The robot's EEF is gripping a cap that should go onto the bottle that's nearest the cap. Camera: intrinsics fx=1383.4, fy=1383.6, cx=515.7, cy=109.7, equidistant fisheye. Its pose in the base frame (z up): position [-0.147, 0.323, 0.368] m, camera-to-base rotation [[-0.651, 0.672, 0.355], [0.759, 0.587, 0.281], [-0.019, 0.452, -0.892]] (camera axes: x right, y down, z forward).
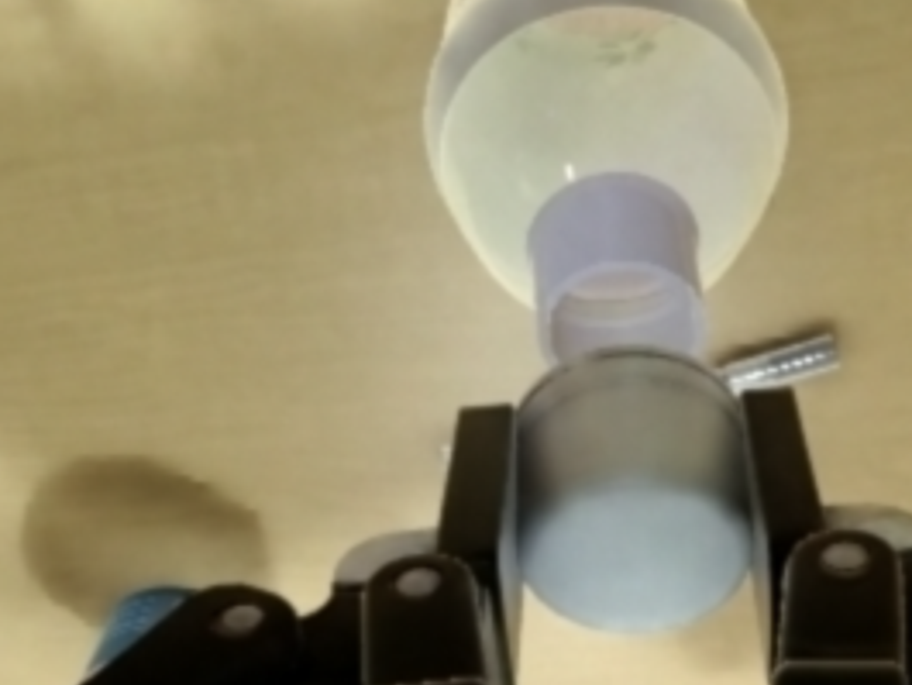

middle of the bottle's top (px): (622, 332)
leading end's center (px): (626, 432)
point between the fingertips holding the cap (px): (630, 458)
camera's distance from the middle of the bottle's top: 20.1 cm
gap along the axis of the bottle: 18.6 mm
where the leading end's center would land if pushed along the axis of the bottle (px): (620, 350)
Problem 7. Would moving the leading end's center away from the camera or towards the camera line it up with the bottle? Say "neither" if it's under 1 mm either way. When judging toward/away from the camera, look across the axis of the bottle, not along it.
towards
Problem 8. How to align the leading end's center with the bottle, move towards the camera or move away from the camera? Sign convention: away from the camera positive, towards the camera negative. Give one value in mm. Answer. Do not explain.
-3.2
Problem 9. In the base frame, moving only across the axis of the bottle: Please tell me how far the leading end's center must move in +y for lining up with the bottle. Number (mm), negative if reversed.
-2.0
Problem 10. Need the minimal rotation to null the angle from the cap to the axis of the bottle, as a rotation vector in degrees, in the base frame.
[0, -2, 0]
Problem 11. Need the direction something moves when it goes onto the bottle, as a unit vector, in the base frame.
[0.00, 0.00, -1.00]
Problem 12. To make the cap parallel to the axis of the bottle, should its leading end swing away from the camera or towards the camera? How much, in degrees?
1° away
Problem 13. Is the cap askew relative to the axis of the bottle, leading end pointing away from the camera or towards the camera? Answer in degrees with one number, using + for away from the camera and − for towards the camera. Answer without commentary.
-1
